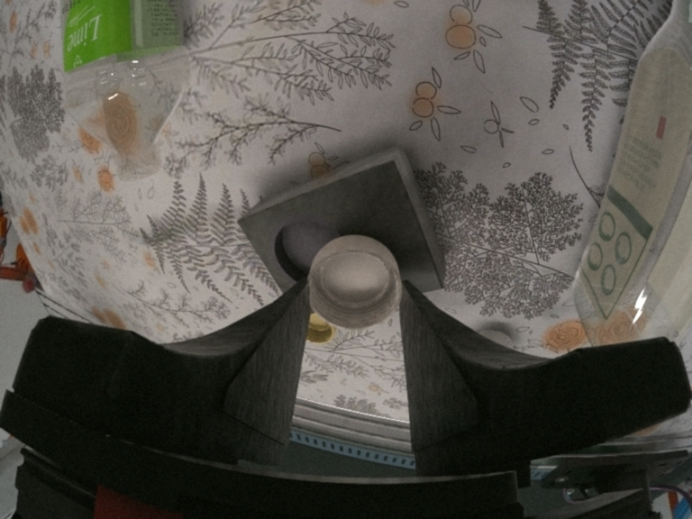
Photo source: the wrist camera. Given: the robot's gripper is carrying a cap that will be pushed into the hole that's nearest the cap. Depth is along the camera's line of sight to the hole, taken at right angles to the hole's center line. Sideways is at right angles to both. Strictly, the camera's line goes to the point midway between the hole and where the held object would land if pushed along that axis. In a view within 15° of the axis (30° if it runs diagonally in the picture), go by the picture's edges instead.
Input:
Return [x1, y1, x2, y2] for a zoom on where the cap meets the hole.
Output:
[180, 90, 490, 400]
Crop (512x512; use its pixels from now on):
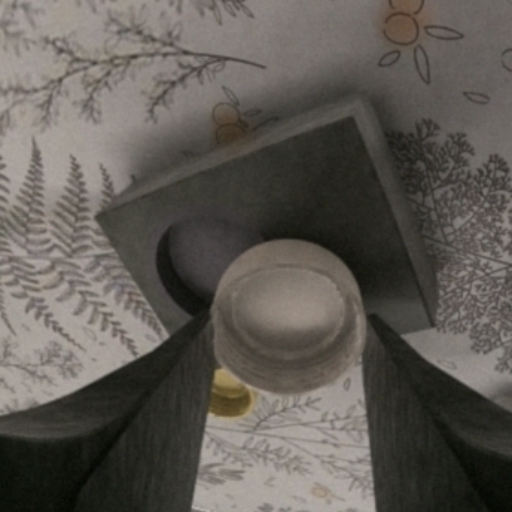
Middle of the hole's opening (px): [217, 275]
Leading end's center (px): [288, 303]
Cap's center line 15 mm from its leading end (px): [287, 332]
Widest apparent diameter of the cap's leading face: 141 px
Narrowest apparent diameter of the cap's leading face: 123 px
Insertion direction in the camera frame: [0.26, -0.55, 0.79]
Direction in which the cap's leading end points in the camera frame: [0.04, -0.45, 0.89]
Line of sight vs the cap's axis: 29.5°
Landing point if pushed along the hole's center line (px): [294, 288]
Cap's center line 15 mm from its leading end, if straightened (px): [274, 337]
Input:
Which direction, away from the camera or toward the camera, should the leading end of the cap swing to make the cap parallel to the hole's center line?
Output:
Toward
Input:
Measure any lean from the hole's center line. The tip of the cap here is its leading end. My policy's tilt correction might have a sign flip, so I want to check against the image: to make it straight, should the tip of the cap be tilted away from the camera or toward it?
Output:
The tip should be tilted toward the camera.
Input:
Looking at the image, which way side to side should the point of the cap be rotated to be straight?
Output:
Right
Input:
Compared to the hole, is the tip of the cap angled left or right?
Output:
Left.
